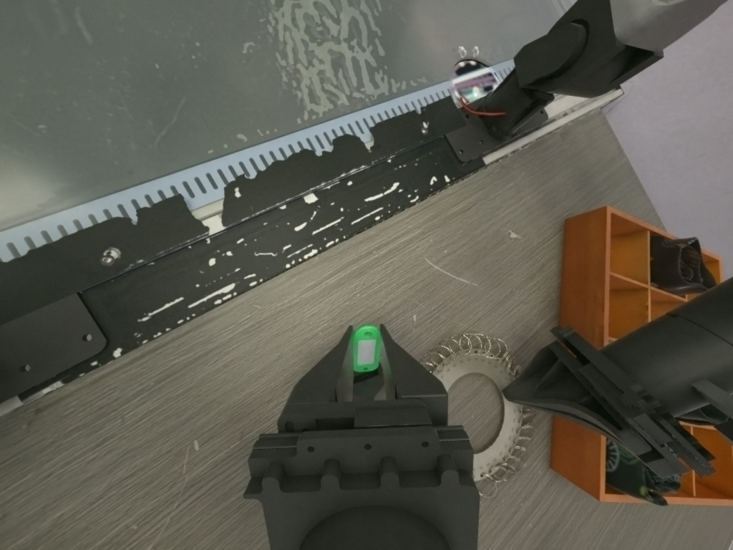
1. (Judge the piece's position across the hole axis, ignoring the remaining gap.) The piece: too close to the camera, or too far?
Too close
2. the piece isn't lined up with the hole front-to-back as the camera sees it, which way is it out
forward, toward the camera
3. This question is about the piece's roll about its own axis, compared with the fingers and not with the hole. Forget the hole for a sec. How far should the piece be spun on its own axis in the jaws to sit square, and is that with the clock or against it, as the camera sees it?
7 degrees with the clock
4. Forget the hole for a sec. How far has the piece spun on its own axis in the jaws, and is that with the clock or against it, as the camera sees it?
7 degrees against the clock
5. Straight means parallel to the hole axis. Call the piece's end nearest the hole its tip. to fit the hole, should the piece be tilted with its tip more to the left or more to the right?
right
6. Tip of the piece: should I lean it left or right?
Right.
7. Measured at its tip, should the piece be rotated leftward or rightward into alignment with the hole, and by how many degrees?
Rightward, 5°
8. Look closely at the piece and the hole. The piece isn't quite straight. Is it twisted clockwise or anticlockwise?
clockwise
